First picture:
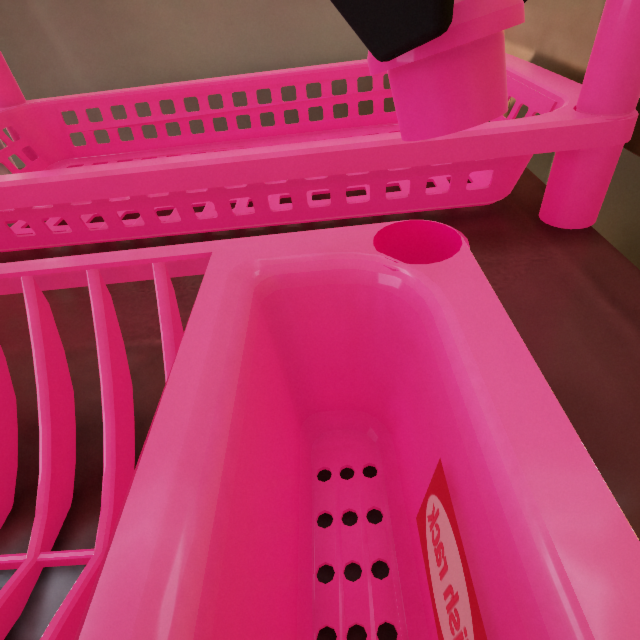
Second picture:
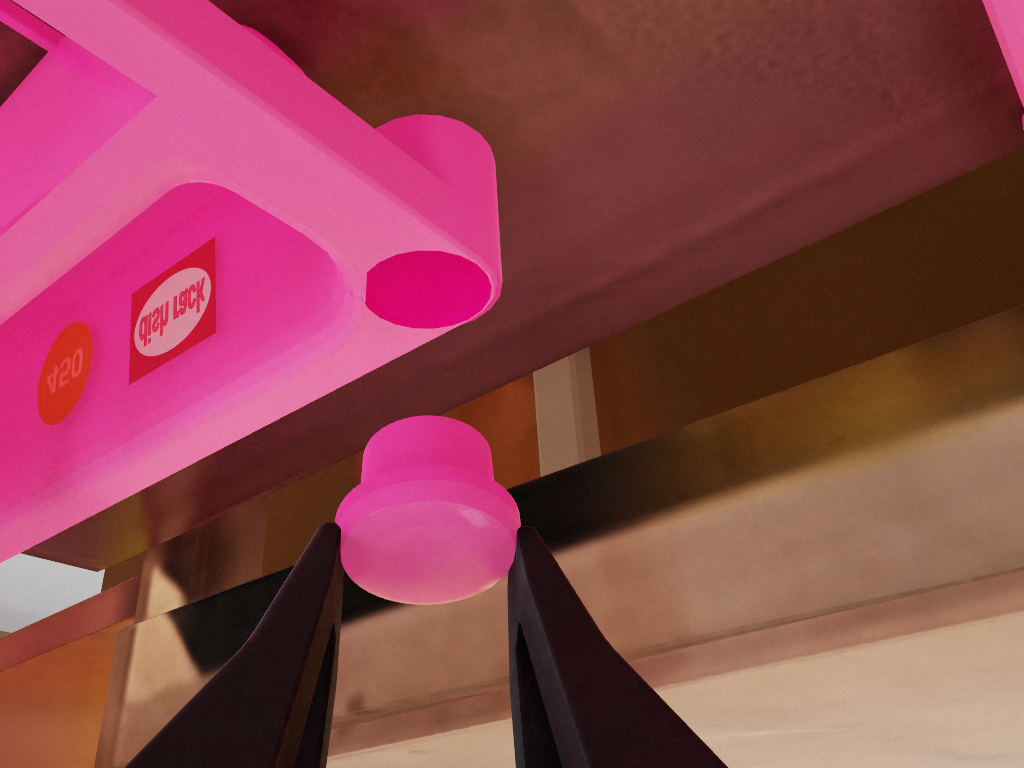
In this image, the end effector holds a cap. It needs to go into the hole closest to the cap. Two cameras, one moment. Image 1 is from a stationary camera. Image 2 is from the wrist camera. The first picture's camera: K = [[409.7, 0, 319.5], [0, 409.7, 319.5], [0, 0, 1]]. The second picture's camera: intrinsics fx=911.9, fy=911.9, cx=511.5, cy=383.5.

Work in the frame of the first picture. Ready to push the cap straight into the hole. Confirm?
No. Swing the cap's rear end 14° to the right and 8° toward the viewer, pivoting on its leading end. Shift the cap 6 mm to the left and 3 mm away from the viewer. Then guide it straight in.
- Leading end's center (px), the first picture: (452, 124)
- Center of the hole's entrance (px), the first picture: (416, 240)
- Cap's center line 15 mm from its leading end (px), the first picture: (441, 44)
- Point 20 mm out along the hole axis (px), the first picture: (420, 168)
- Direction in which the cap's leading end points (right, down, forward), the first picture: [0.29, 0.83, 0.47]
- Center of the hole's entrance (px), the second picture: (426, 291)
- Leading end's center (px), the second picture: (427, 460)
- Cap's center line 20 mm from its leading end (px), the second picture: (428, 556)
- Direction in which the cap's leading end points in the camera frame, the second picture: [-0.07, -0.69, 0.72]
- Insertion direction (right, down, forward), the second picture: [-0.05, -0.86, 0.51]
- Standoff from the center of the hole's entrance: 31 mm
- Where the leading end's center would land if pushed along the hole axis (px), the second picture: (427, 313)
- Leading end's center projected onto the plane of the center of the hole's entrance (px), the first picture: (440, 247)
